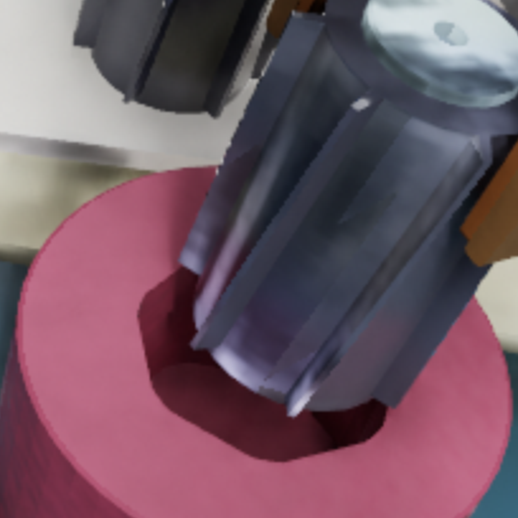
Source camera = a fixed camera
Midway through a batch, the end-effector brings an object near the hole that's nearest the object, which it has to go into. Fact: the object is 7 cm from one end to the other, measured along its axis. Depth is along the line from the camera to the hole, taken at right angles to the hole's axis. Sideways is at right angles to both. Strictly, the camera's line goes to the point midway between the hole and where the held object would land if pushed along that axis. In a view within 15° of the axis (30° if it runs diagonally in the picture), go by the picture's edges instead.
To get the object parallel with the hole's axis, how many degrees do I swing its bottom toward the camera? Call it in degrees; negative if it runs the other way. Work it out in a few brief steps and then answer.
Bottom at (294, 327)
50 mm back along its center line: (400, 128)
If it were straight, that would be at (372, 137)
The difference has a component of 19.9 px away from the camera
At about 4.07 px/mm, that's 19.9 / 4.07 = 4.9 mm
Its upper end leans asin(4.9 / 50) = 6° that way, so its bottom points toward the camera
So: -6
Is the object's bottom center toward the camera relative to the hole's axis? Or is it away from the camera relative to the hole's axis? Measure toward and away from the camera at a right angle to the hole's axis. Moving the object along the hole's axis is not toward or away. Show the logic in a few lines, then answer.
Bottom at (294, 327), hole at (269, 349)
Gap along the axis ≈ 2.5 mm
Pushed straight in, it lands at (290, 336)
Its miss has a component of 19.9 px away from the camera
Scale that way ≈ 4.04 px/mm
Offset = 19.9 / 4.04 = 4.9 mm
So: away
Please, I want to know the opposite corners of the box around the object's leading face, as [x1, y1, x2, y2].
[193, 249, 393, 410]
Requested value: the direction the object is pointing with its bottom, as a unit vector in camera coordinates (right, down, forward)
[-0.28, 0.63, 0.72]
